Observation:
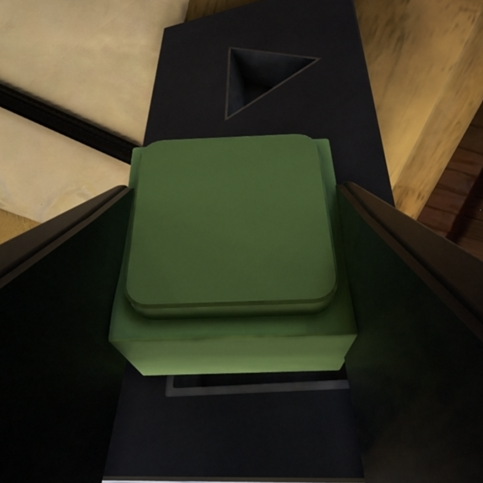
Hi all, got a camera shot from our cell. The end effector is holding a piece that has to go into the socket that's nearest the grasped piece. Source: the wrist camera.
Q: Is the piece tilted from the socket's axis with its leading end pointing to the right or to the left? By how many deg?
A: left, 15 degrees
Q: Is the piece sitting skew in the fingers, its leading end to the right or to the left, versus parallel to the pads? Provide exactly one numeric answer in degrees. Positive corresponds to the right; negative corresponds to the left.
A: 0
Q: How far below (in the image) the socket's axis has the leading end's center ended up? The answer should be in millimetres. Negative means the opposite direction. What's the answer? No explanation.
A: 3.6
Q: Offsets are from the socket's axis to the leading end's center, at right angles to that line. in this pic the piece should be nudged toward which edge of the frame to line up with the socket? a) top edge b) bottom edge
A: a
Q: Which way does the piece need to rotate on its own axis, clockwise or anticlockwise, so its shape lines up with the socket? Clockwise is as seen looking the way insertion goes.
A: clockwise
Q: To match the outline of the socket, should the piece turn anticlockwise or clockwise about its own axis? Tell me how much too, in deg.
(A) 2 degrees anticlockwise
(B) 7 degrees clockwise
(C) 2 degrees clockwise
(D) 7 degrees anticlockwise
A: C
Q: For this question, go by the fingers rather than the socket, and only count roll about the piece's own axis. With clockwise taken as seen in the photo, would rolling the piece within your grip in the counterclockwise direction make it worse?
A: Yes
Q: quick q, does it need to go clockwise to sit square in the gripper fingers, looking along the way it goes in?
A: yes
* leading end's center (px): (238, 280)
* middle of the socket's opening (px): (257, 296)
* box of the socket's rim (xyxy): [171, 213, 353, 388]
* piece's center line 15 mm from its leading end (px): (233, 241)
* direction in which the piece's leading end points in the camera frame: [0.05, 0.54, 0.84]
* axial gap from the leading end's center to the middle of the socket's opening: 15.7 mm
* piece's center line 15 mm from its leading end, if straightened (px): (207, 240)
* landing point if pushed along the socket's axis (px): (262, 312)
